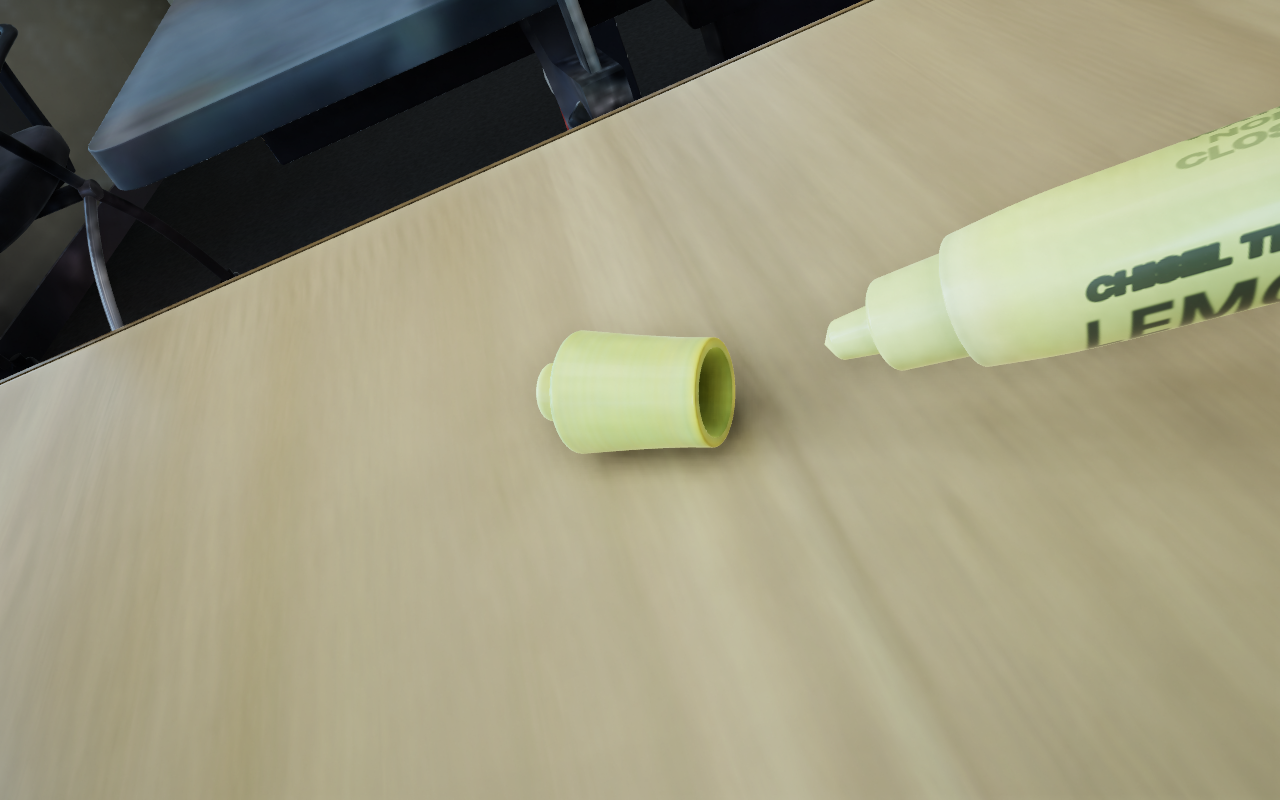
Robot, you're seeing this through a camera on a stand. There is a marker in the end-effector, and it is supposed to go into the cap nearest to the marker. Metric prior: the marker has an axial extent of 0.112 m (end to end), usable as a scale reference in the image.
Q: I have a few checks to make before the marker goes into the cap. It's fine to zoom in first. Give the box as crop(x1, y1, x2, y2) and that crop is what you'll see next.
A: crop(520, 0, 1140, 620)
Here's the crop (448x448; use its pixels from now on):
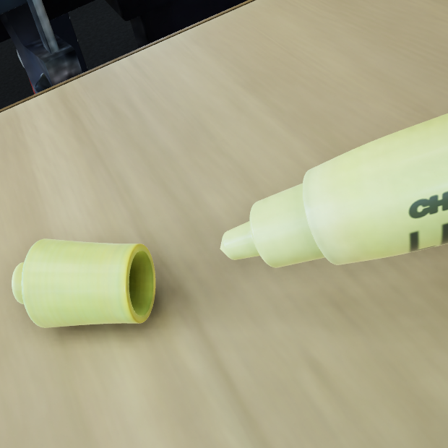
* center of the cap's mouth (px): (141, 283)
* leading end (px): (220, 248)
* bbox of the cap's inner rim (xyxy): [129, 251, 153, 316]
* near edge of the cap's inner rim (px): (129, 284)
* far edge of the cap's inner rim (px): (153, 282)
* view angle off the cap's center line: 68°
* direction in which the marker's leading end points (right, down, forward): [-0.75, 0.23, 0.62]
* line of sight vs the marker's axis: 63°
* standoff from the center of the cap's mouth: 17 mm
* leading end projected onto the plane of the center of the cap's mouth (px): (129, 251)
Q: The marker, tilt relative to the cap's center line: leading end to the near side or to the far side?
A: far side
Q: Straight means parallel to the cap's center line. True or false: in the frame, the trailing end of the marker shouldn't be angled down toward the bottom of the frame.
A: False
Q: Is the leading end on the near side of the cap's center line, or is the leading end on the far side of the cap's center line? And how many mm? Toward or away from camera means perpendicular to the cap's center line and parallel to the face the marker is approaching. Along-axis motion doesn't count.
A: 6 mm to the near side
